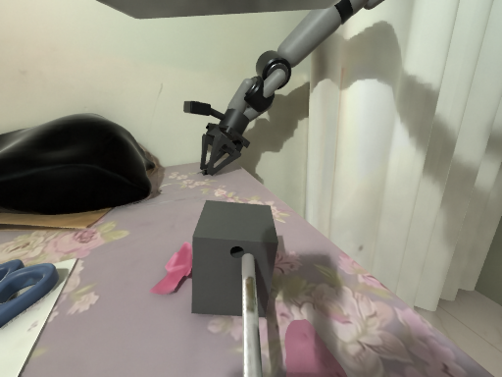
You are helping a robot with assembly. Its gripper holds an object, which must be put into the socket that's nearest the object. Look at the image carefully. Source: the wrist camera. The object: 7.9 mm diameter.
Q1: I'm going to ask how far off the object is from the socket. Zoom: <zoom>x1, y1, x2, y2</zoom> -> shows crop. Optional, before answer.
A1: <zoom>190, 220, 290, 320</zoom>
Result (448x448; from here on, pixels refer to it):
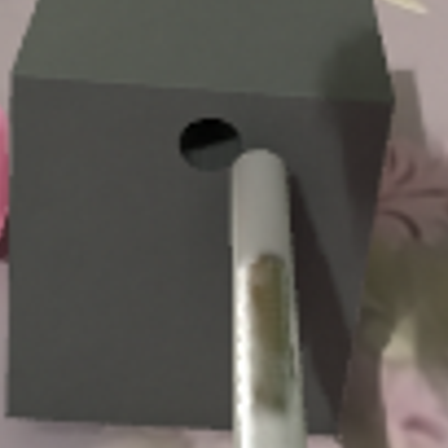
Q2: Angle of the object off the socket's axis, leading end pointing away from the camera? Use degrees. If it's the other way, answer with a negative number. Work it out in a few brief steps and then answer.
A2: If it were straight, the object would be seen about 38° from end-on
It's seen about 42° from end-on
Its tail end leans 42 - 38 = 4° away from the camera, so its leading end points toward the camera
Final answer: -4
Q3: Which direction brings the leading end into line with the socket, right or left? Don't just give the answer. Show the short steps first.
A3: Leading end at (258, 170), socket at (210, 144)
Gap along the axis ≈ 5.8 mm
Pushed straight in, it lands at (258, 146)
Its miss has a component of 48.0 px right
Scale that way ≈ 6.6 px/mm
Offset = 48.0 / 6.6 = 7.3 mm
Final answer: Left
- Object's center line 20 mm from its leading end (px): (263, 277)
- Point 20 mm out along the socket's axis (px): (205, 236)
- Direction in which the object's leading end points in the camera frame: [-0.04, -0.43, 0.90]
